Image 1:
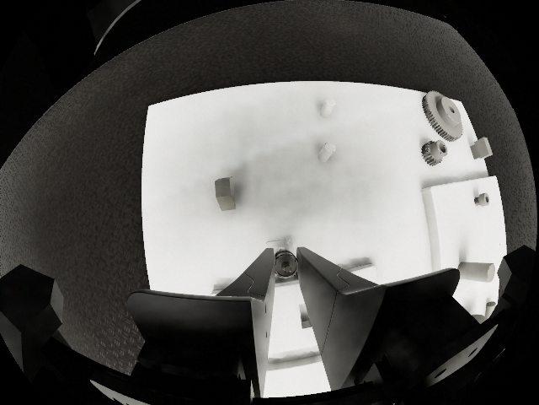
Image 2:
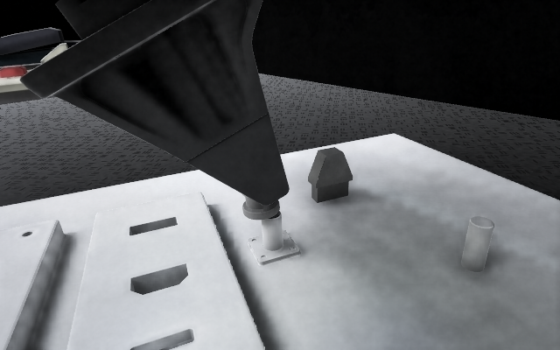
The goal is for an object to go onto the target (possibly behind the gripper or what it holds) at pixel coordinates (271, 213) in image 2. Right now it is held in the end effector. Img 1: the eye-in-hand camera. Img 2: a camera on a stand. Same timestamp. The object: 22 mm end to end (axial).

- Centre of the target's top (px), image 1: (283, 255)
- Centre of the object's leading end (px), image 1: (283, 261)
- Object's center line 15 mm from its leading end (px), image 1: (286, 266)
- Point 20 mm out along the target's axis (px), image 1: (286, 258)
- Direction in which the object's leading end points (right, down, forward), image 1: [-0.02, 0.12, 0.99]
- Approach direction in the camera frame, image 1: [-0.03, 0.17, 0.99]
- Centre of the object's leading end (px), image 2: (261, 210)
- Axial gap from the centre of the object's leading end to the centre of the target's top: 2.1 mm
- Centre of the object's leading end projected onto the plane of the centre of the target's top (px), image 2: (262, 215)
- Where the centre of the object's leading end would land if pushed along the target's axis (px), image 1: (283, 261)
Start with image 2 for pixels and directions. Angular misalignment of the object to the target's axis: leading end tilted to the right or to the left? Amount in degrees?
3 degrees right
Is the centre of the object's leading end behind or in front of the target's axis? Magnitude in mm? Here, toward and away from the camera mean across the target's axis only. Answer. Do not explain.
0.7 mm in front
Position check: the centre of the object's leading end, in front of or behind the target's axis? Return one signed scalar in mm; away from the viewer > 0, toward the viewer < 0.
-0.7
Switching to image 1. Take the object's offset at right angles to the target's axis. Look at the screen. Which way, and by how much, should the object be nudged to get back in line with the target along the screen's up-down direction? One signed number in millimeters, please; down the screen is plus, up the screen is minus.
-3.6 mm
